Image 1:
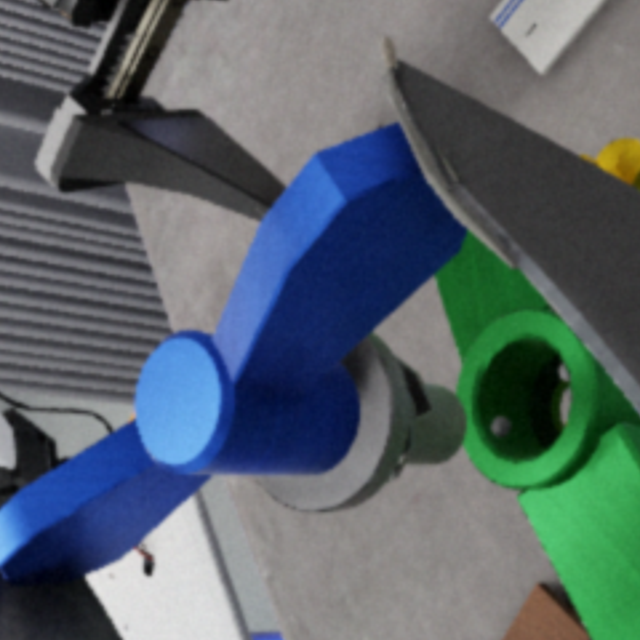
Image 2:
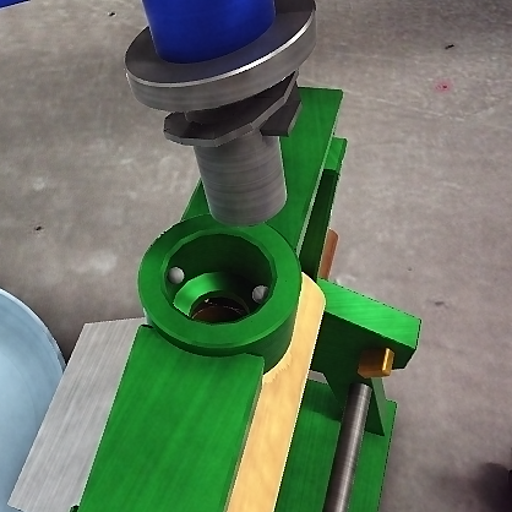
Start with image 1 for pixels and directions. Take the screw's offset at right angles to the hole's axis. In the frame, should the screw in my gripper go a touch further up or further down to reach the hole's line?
up
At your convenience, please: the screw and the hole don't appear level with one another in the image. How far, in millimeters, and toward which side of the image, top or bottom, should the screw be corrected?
Toward the top, 6 mm
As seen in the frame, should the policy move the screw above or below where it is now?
Above
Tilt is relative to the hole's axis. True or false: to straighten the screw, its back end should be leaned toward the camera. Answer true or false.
false
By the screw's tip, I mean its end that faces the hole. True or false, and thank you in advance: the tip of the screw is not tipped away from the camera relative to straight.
False
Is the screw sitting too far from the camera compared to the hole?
Yes
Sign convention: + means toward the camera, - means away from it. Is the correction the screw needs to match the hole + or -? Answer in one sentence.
The correction is +.
